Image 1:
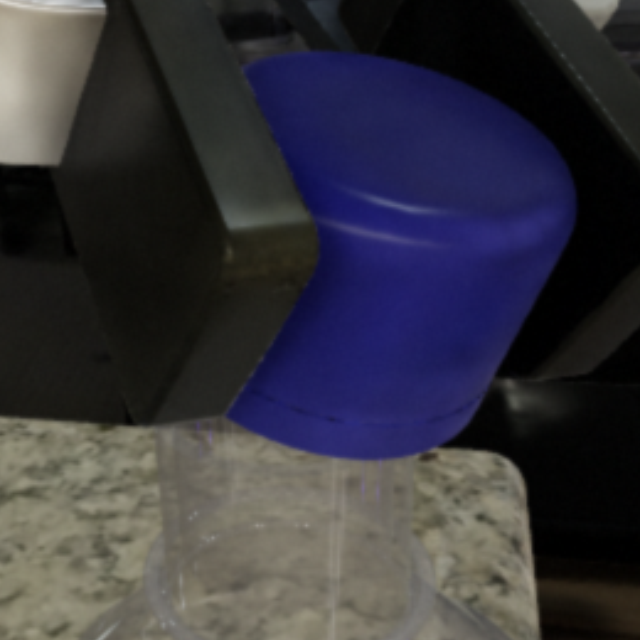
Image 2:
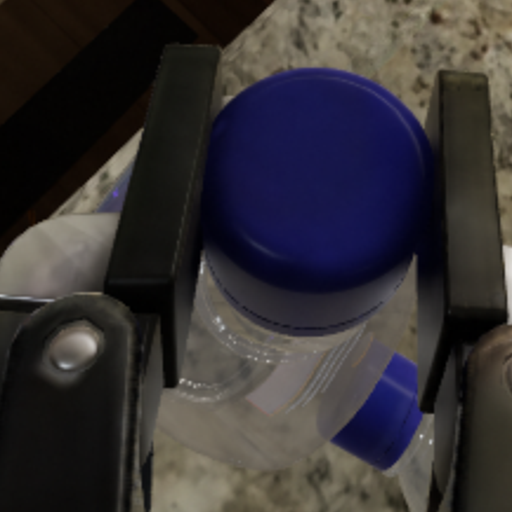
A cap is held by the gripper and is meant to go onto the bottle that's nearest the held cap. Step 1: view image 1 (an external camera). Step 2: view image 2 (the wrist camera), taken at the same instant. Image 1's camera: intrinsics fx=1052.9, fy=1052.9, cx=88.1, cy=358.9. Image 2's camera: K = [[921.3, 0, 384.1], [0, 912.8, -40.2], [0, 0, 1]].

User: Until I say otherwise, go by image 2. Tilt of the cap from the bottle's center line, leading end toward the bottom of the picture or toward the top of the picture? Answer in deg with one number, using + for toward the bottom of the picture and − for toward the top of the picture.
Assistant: +17
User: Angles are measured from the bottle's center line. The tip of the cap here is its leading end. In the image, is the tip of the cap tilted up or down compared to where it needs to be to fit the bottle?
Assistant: down
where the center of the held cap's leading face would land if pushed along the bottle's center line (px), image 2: [299, 232]
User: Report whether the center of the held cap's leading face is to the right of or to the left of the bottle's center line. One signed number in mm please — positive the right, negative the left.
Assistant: -1.0
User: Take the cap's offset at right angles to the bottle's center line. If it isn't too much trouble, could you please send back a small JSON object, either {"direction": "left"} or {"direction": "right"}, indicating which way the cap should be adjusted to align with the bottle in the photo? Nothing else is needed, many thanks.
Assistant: {"direction": "right"}
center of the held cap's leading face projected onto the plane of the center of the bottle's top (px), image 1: [315, 418]
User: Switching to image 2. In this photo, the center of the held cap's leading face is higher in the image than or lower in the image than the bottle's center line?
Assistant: higher
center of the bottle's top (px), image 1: [280, 402]
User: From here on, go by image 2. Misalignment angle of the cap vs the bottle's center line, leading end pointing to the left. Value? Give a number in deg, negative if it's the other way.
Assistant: -7
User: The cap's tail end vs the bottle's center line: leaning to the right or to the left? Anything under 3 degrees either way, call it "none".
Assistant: left
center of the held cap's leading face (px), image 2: [309, 229]
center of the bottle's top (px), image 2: [305, 262]
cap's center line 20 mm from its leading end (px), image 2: [318, 168]
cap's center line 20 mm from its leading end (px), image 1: [386, 147]
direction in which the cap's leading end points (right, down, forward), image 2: [-0.12, 0.61, 0.78]
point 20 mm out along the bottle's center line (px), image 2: [333, 256]
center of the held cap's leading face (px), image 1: [314, 341]
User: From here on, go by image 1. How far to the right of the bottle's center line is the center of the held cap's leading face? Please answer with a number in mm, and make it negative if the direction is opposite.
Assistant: +3.2
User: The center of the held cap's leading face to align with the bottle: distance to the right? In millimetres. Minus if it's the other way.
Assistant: -3.2
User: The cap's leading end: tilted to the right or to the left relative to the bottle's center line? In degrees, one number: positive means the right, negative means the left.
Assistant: -16
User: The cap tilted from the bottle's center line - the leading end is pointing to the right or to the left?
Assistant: left
